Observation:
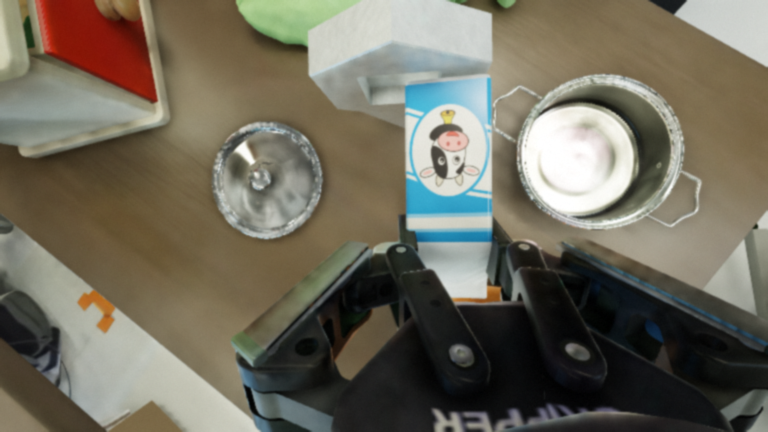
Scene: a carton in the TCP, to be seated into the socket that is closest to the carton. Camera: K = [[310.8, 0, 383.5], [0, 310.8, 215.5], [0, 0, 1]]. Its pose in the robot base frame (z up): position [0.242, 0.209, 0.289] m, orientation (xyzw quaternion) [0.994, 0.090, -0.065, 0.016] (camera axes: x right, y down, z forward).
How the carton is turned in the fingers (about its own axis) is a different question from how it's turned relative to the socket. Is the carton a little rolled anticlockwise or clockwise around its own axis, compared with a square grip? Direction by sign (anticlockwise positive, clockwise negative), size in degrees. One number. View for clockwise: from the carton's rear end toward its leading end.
+10
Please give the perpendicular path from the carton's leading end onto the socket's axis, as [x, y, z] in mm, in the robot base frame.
[-23.2, -4.6, -1.0]
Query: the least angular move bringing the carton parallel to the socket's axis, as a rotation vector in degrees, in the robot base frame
[1, 0, 0]
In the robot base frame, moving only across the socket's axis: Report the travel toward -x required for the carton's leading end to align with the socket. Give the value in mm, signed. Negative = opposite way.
+23.2
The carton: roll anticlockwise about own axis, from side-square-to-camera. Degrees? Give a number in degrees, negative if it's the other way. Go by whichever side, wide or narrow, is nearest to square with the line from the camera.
0
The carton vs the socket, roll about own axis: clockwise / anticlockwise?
anticlockwise
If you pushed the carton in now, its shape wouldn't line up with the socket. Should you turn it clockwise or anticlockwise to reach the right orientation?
Turn it clockwise.
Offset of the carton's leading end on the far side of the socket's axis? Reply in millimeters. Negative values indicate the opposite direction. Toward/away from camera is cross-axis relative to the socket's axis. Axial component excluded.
-1.0
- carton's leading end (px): (446, 92)
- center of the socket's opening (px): (401, 90)
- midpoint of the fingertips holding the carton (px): (442, 228)
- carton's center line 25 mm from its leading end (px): (447, 140)
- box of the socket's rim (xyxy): [355, 70, 442, 105]
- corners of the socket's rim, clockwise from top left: (355, 77), (442, 70), (438, 101), (369, 105)
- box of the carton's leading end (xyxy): [404, 71, 490, 107]
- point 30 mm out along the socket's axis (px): (401, 146)
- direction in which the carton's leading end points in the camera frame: [-0.01, -1.00, 0.00]
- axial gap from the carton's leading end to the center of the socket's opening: 2.8 mm
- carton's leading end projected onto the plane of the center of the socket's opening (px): (446, 86)
